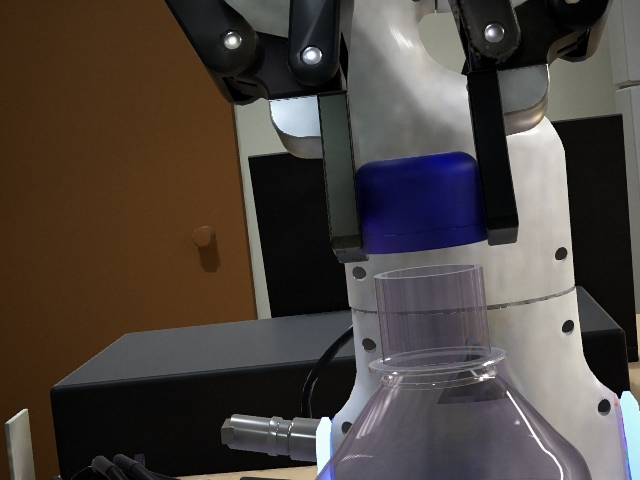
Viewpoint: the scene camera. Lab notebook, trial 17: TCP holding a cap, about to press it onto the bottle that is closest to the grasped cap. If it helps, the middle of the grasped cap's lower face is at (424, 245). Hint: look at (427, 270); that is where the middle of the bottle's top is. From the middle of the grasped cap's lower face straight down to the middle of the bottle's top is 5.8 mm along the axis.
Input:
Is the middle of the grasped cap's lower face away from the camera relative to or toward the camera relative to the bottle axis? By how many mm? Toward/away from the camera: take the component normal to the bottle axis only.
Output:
Can't tell exactly from this view: somewhere between 5.0 mm toward and 6.0 mm away. A closer look or another angle would help.

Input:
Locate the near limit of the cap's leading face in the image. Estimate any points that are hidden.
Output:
(424, 250)

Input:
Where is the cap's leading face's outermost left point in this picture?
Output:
(358, 252)

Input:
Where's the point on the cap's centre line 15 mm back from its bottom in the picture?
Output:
(416, 181)

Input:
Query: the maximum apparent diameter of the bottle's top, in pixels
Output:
110

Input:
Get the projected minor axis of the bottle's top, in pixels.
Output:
10

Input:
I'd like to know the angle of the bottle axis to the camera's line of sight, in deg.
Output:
85

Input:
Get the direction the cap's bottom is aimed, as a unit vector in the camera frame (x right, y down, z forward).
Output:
[0.12, 0.99, 0.07]

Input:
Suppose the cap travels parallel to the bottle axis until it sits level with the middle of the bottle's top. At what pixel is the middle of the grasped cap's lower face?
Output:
(426, 270)

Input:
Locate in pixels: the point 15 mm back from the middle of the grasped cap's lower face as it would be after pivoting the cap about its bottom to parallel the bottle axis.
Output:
(417, 181)
